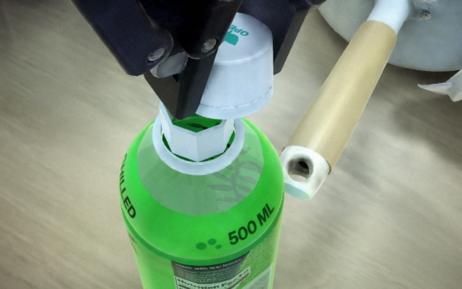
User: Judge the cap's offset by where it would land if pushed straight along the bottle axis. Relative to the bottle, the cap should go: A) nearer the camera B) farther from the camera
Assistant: B
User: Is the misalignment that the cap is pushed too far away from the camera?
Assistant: No
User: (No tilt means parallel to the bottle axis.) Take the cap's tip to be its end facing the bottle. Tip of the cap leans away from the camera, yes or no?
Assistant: No
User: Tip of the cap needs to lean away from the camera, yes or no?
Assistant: Yes
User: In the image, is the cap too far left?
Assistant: No
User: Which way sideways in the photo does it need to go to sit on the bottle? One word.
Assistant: left
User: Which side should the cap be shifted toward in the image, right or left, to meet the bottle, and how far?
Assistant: Left, 9.5 mm
